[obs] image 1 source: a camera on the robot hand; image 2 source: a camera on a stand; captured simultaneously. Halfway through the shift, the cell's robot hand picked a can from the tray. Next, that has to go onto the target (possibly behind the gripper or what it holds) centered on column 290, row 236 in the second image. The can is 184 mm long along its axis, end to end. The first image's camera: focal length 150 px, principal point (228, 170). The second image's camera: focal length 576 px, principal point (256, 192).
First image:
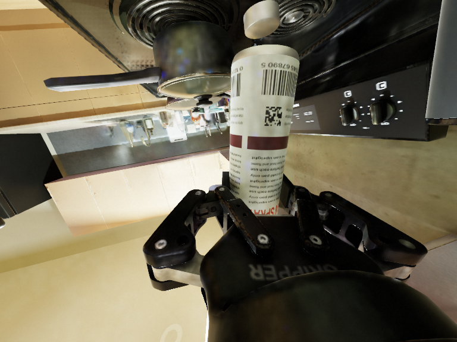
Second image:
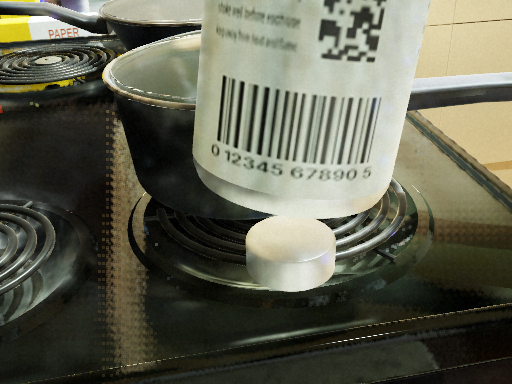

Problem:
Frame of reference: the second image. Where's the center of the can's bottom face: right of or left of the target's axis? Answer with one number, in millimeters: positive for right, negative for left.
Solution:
-0.4
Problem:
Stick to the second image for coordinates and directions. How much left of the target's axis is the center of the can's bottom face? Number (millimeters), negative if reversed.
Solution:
0.4
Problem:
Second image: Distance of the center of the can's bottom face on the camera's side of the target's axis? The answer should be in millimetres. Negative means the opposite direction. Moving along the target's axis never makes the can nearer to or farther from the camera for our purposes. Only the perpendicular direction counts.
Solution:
0.4
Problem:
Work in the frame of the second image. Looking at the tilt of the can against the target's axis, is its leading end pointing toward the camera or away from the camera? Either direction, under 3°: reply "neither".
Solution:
Toward
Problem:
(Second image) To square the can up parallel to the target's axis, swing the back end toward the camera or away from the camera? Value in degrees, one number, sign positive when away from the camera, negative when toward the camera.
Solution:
-6
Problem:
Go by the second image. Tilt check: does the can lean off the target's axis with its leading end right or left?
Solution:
Left
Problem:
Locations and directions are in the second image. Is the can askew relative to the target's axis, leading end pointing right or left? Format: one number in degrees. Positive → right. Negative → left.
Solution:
-8
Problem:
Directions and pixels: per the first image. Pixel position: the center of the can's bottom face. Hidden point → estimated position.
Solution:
(264, 58)
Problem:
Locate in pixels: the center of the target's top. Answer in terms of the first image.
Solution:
(261, 29)
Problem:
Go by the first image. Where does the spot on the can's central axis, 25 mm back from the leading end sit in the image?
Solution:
(261, 93)
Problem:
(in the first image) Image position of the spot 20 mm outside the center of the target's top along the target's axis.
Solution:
(264, 60)
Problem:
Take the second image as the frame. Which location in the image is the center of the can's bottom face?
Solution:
(288, 178)
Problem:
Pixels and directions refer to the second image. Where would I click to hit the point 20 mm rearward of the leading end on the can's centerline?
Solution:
(299, 107)
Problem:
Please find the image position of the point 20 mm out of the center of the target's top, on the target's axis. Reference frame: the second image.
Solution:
(290, 174)
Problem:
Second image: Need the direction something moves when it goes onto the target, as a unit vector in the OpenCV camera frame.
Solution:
[0.03, 0.87, 0.48]
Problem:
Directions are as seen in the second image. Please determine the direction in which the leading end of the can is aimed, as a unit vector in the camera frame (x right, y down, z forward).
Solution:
[-0.11, 0.91, 0.39]
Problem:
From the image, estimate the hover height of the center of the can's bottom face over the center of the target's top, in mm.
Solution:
19.0
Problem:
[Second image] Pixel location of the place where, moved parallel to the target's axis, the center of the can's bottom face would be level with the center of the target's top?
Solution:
(289, 237)
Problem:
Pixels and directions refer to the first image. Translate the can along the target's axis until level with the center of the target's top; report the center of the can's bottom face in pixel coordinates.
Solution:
(262, 29)
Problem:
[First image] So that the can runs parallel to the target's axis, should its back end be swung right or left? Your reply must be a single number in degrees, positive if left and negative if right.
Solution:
-10
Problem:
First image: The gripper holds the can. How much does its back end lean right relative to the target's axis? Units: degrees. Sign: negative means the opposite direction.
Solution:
-10
